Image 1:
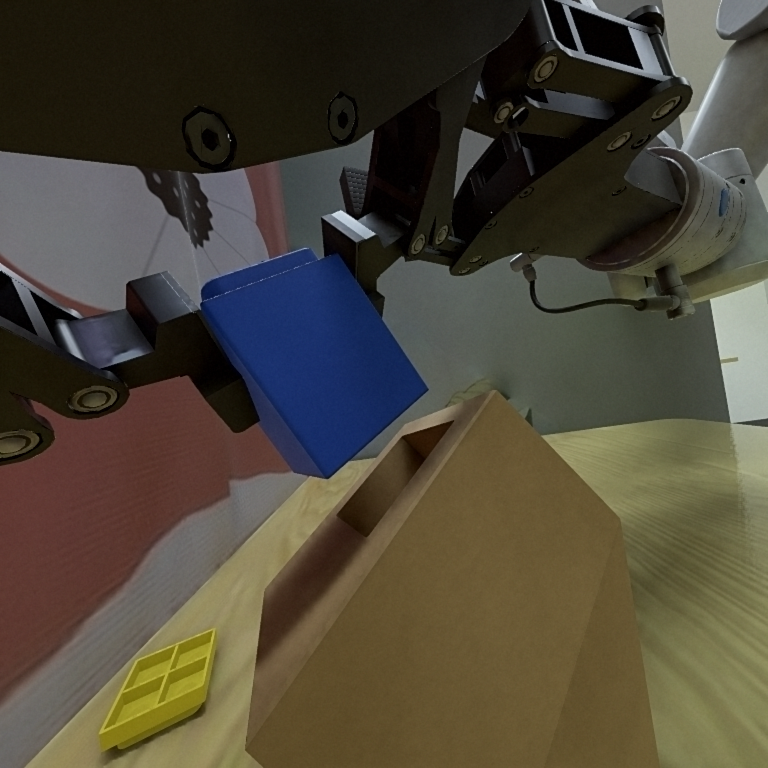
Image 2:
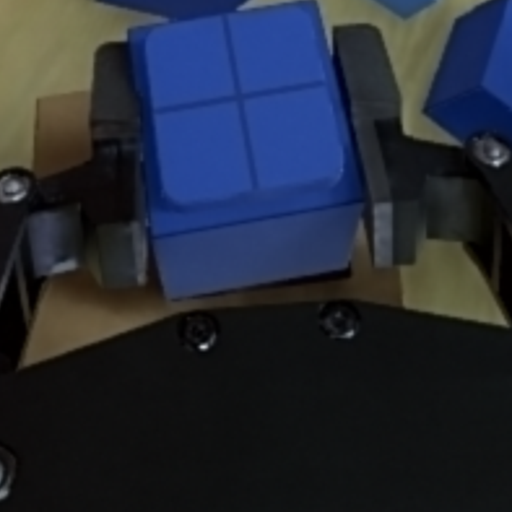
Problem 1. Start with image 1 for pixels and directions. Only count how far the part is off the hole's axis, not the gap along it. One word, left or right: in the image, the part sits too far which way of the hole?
right
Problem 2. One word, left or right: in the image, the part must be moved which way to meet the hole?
left
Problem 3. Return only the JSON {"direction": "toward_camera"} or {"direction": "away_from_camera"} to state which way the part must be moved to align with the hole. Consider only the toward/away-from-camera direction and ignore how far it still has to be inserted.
{"direction": "away_from_camera"}
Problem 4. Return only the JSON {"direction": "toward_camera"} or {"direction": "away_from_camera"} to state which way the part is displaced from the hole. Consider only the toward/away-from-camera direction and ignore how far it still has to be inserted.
{"direction": "toward_camera"}
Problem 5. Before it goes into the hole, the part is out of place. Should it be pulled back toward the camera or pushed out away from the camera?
Pushed out
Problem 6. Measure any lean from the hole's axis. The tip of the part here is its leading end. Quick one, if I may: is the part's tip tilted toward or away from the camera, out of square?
Away
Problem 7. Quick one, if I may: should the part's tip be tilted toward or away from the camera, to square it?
Toward
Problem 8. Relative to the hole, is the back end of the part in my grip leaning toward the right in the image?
Yes
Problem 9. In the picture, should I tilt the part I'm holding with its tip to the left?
No
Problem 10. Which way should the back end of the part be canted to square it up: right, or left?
It should be canted left.
